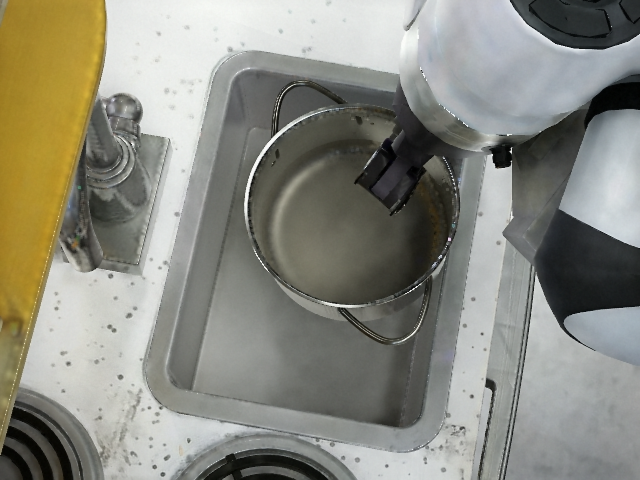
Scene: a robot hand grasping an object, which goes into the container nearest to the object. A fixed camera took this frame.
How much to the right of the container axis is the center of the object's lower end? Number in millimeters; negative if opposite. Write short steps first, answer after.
Leading end at [355, 234], container at [323, 239]
Gap along the axis ≈ 6.6 mm
Pushed straight in, it lands at [355, 238]
Its miss has a component of 31.7 px to the right
Scale that way ≈ 1.57 px/mm
Offset = 31.7 / 1.57 = 20.2 mm
Answer: 20.2
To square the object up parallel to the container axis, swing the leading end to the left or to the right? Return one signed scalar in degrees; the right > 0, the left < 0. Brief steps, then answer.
Leading end at [355, 234]
50 mm back along its center line: [352, 209]
If it were straight, that would be at [358, 202]
The difference has a component of 6.2 px to the left
At about 1.66 px/mm, that's 6.2 / 1.66 = 3.7 mm
Its top leans asin(3.7 / 50) = 4° that way, so its leading end points to the right
Answer: -4
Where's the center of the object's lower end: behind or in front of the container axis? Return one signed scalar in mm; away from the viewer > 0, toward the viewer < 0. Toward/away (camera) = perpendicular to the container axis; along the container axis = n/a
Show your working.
Leading end at [355, 234], container at [323, 239]
Gap along the axis ≈ 6.6 mm
Pushed straight in, it lands at [355, 238]
Its miss has a component of 4.0 px away from the viewer
Scale that way ≈ 1.46 px/mm
Offset = 4.0 / 1.46 = 2.7 mm
Answer: 2.7
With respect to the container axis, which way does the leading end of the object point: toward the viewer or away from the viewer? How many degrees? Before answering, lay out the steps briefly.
Leading end at [355, 234]
50 mm back along its center line: [352, 209]
If it were straight, that would be at [358, 202]
The difference has a component of 6.9 px toward the viewer
At about 1.52 px/mm, that's 6.9 / 1.52 = 4.5 mm
Its top leans asin(4.5 / 50) = 5° that way, so its leading end points away from the viewer
Answer: away, 5 degrees
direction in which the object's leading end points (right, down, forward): [0.06, 0.29, 0.95]
